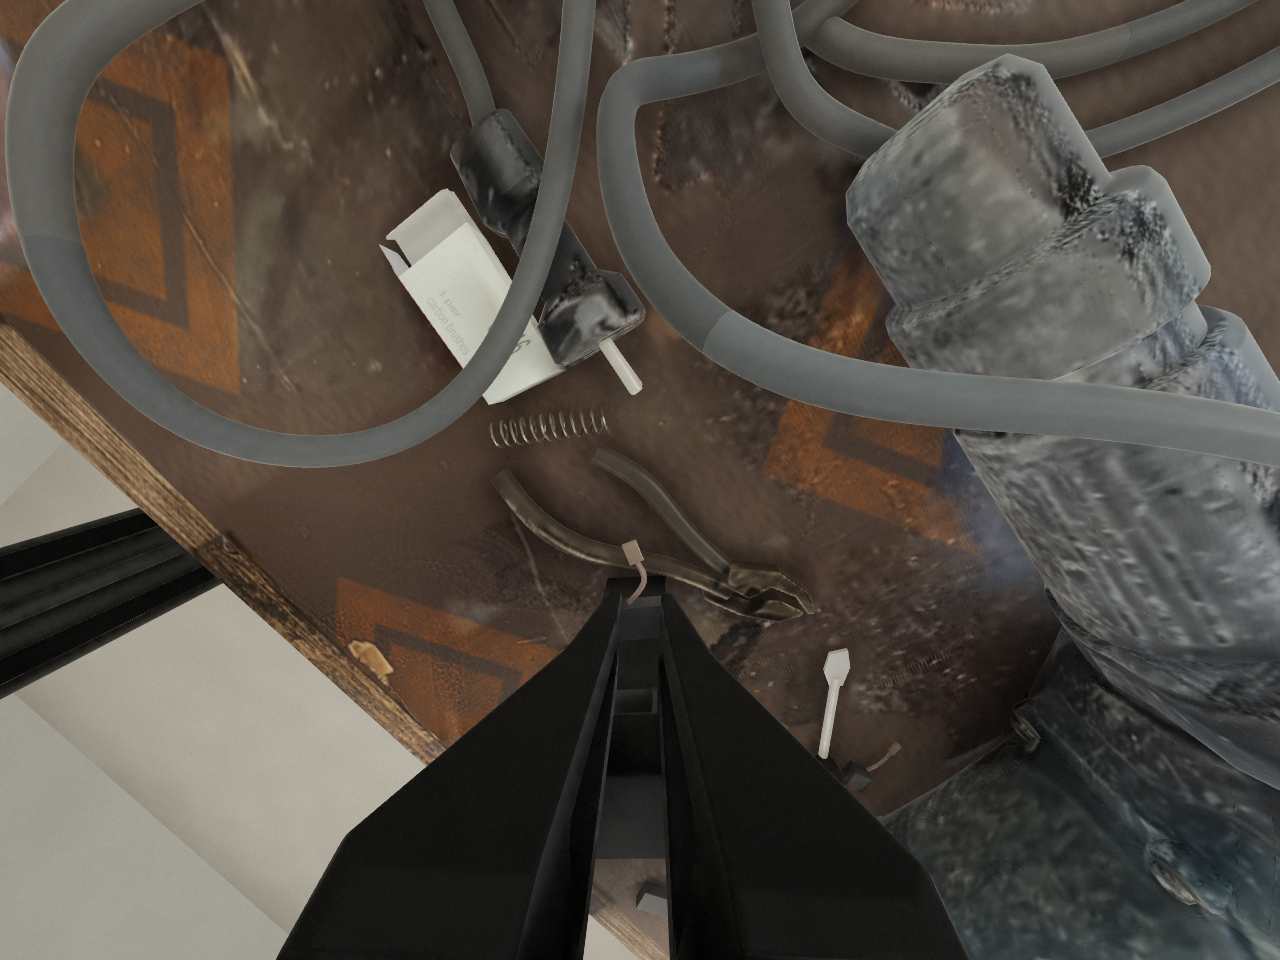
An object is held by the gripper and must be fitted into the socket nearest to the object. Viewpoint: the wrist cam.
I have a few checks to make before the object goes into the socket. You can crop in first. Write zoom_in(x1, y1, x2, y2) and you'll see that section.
zoom_in(540, 490, 830, 780)
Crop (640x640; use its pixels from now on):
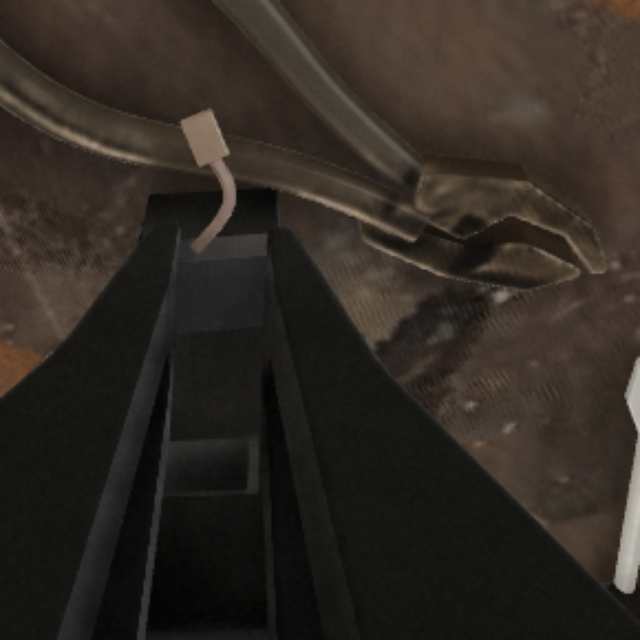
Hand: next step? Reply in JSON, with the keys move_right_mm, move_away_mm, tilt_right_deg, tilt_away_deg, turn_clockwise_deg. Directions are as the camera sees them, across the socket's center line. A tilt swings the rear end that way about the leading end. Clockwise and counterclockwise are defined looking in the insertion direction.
{"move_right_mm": -6.2, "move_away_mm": -0.9, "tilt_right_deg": -6, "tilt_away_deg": 0, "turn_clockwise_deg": 12}
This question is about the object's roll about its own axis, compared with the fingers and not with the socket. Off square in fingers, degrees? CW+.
-10°
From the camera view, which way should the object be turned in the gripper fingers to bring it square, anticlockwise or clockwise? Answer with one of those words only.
clockwise
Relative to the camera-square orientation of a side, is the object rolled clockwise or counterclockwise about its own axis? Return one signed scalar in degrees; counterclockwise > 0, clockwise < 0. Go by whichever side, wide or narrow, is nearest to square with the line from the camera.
9
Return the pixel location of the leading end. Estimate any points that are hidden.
(219, 318)
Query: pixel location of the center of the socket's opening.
(187, 465)
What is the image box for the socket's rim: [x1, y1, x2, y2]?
[123, 438, 249, 493]
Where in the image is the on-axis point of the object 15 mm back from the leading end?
(220, 211)
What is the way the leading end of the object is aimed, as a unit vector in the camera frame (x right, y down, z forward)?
[-0.01, 0.96, 0.28]
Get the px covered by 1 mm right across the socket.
7.7
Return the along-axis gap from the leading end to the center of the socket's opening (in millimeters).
21
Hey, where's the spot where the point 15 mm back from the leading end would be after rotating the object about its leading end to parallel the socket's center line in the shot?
(208, 213)
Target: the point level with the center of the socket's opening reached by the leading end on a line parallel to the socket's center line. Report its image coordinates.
(234, 452)
